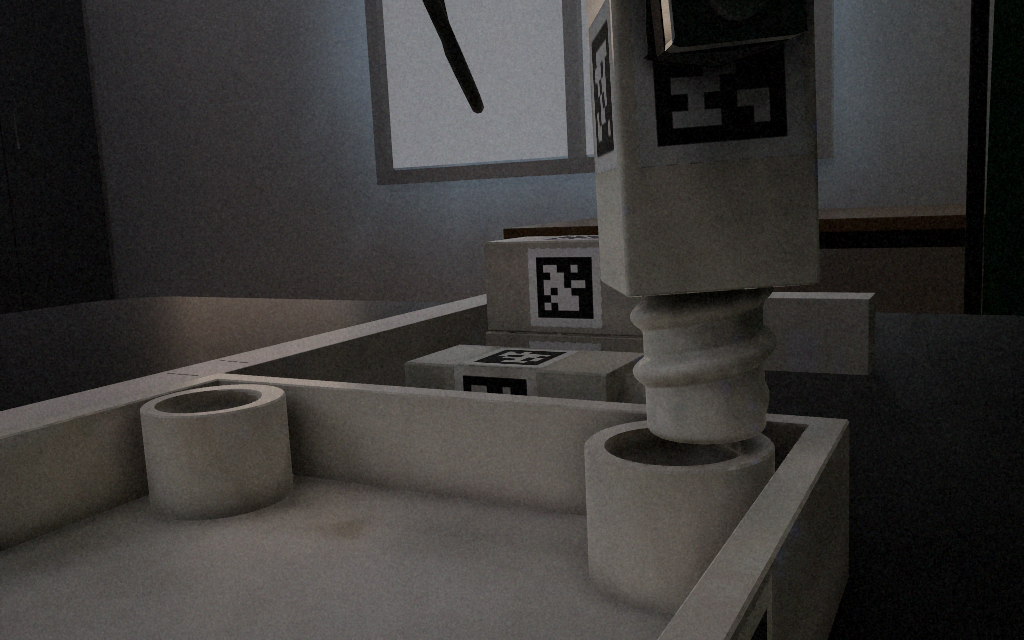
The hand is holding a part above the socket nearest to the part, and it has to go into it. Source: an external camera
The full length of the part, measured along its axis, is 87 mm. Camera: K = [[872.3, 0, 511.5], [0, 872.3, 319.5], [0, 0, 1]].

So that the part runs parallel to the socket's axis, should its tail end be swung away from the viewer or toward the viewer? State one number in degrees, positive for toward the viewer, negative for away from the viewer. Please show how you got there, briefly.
If it were straight, the part would be seen about 74° from end-on
It's seen about 75° from end-on
Its tail end leans 75 - 74 = 1° away from the viewer, so its bottom points toward the viewer
Answer: 1
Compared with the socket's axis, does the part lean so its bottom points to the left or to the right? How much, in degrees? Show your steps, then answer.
Bottom at (706, 430)
50 mm back along its center line: (694, 137)
If it were straight, that would be at (701, 136)
The difference has a component of 6.3 px to the left
At about 6.19 px/mm, that's 6.3 / 6.19 = 1.0 mm
Its tail end leans asin(1.0 / 50) = 1° that way, so its bottom points to the right
Answer: 1° right
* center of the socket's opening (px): (673, 444)
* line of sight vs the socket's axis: 74°
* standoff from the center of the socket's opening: 1.9 mm
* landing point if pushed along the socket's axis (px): (706, 441)
